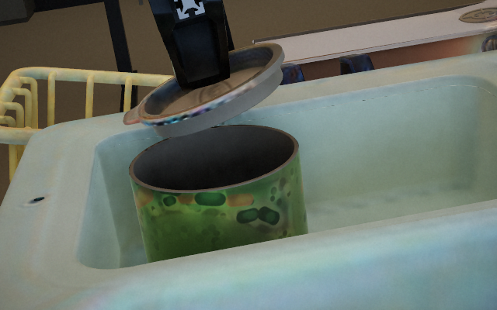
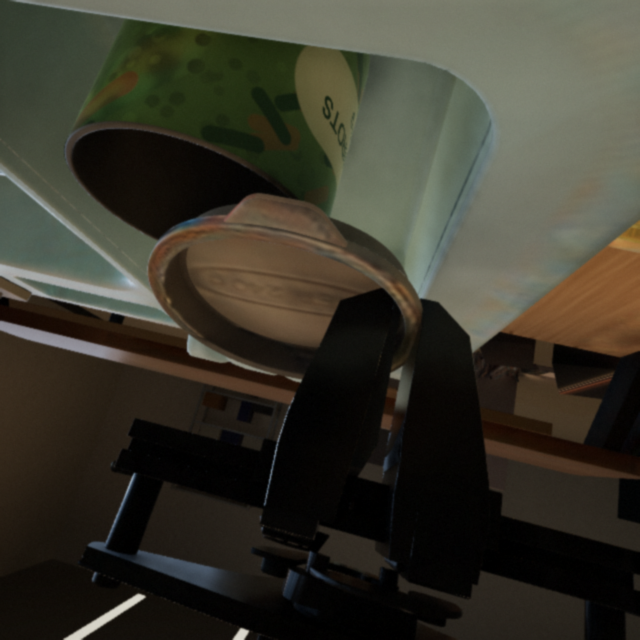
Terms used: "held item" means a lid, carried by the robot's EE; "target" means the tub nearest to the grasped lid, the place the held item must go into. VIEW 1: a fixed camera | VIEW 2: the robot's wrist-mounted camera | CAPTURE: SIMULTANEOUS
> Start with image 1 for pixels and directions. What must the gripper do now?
Tilt the lid's rear end 15.4° to the right, pivoting on its leading end. Shift the lid 4.4 mm to the left and 26.5 mm toward the viewer. Then guide it straight in.
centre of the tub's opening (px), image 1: (213, 154)
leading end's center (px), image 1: (216, 102)
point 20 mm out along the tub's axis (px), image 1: (205, 103)
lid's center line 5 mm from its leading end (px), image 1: (211, 90)
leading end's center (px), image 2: (292, 287)
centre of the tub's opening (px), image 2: (200, 215)
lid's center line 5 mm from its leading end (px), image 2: (287, 303)
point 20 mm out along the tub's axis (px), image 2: (173, 288)
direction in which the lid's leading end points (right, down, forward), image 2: [0.21, -0.83, 0.52]
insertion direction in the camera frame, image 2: [0.24, -0.93, 0.27]
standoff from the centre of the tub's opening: 11.4 mm
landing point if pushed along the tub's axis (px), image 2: (304, 246)
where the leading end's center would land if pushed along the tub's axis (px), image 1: (221, 129)
